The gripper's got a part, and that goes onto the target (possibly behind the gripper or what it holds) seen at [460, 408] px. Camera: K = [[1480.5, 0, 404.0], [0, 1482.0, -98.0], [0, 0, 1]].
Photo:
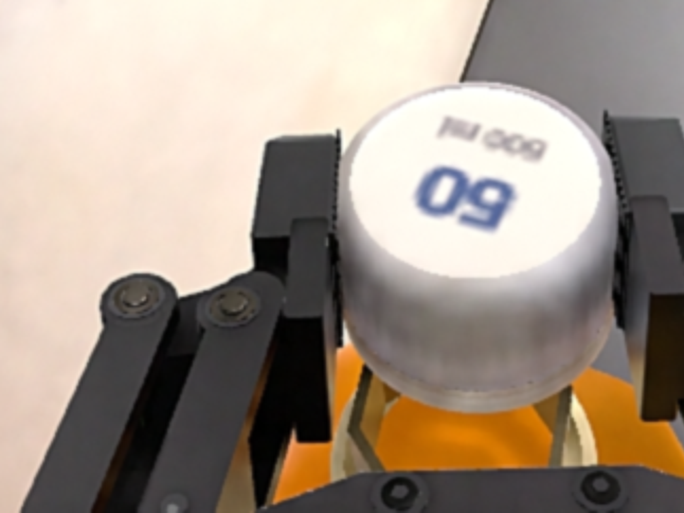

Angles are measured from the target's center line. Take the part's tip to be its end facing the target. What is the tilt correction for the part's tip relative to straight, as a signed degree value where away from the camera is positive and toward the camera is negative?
+13°

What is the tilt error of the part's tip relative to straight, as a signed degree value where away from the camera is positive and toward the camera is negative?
-13°

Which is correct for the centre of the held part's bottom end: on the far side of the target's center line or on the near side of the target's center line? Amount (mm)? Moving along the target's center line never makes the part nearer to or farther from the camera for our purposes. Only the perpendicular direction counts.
12 mm to the far side

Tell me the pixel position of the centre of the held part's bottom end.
(477, 293)

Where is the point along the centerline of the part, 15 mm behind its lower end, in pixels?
(475, 210)

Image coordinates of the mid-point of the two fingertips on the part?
(471, 167)

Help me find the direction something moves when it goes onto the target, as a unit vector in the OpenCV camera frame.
[0.05, 0.63, 0.78]

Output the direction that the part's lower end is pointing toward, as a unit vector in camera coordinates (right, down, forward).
[0.04, 0.79, 0.61]

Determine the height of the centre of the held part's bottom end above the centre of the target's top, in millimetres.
4

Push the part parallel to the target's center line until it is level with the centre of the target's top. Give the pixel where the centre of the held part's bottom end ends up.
(477, 308)

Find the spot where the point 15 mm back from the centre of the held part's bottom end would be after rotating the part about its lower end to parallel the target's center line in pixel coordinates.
(475, 236)

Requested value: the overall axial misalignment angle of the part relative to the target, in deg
13
